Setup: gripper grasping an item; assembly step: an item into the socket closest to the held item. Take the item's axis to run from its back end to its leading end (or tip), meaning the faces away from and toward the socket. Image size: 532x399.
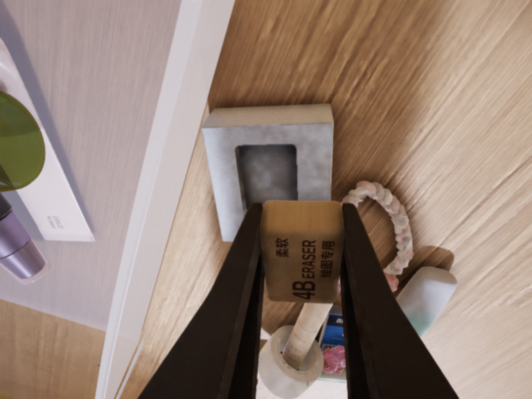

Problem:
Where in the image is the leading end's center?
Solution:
(302, 239)
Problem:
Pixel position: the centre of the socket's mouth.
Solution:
(268, 185)
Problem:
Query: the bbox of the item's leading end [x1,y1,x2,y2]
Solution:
[263, 197, 342, 274]
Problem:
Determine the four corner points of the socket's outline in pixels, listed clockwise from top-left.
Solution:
(234, 145), (296, 143), (298, 221), (244, 221)
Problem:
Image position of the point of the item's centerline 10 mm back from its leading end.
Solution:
(301, 262)
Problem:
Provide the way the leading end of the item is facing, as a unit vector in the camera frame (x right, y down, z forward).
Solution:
[0.10, -0.66, 0.74]
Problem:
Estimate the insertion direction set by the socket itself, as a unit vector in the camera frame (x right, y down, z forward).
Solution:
[0.10, -0.54, 0.83]
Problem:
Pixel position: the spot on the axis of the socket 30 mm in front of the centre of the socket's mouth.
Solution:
(260, 227)
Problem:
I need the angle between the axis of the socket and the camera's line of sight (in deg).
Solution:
31°
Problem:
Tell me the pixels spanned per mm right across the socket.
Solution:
2.2
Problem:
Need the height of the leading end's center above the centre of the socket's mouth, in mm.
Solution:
36.3 mm
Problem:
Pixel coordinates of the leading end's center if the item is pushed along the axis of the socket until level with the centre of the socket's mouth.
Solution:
(302, 186)
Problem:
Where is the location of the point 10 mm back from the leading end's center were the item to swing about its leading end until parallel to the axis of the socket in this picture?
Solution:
(301, 259)
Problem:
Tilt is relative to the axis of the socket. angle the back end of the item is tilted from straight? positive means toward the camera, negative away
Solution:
-9°
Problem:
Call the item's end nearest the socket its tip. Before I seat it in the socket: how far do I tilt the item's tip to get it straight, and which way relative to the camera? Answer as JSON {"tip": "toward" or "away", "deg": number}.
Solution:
{"tip": "away", "deg": 9}
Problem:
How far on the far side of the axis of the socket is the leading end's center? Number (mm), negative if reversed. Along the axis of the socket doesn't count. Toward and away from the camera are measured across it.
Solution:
-1.3
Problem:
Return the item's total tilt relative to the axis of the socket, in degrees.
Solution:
9°
